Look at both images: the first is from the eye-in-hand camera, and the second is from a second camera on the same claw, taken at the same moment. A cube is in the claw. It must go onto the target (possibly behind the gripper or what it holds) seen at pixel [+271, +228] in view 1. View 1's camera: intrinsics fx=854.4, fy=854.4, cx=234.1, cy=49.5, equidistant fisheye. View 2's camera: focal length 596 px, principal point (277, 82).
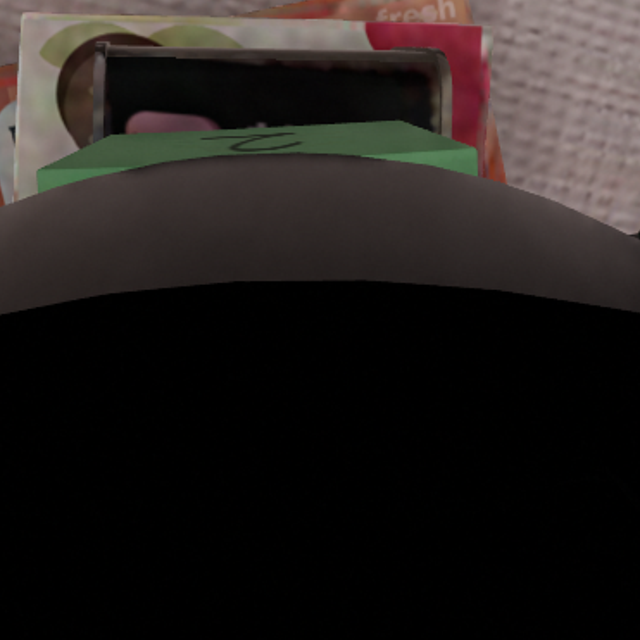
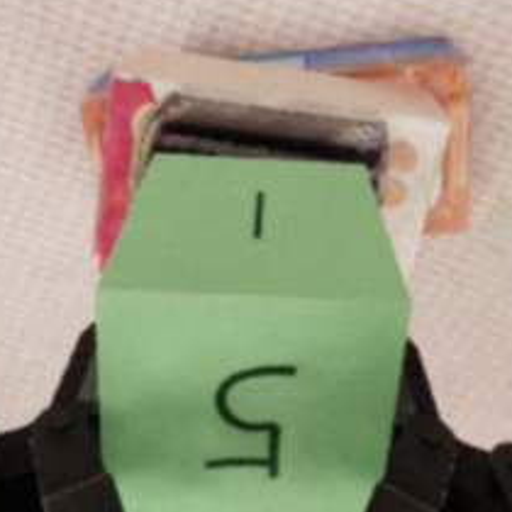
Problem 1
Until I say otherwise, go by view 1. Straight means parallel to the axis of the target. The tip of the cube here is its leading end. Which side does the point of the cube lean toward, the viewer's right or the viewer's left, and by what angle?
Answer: The viewer's right, 3°
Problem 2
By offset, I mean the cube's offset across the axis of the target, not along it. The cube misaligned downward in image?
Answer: Yes
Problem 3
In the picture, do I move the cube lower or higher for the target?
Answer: Move it higher in the picture.
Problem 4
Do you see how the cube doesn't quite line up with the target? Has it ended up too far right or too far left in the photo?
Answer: It's ended up too far left.
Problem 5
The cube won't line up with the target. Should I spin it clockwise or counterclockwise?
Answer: Spin it 4° clockwise.
